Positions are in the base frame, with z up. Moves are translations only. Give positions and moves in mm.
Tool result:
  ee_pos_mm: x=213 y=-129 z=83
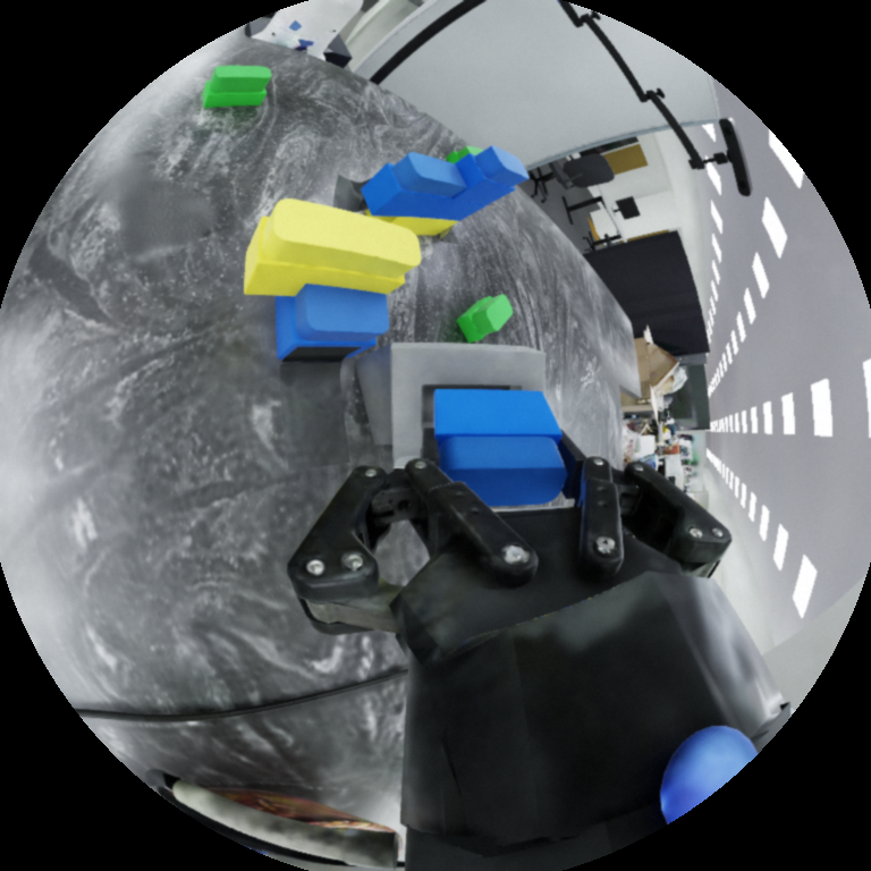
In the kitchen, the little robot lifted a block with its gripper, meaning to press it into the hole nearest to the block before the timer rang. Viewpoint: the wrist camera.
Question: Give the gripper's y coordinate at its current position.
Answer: -129
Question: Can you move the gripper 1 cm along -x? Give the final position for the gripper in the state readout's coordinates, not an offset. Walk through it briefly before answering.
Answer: Now at x=213 y=-129 z=83
Move by x=-10 y=0 z=0
x: 213 - 10 = 203
y: -129 + 0 = -129
z: 83 + 0 = 83
So: x=203 y=-129 z=83
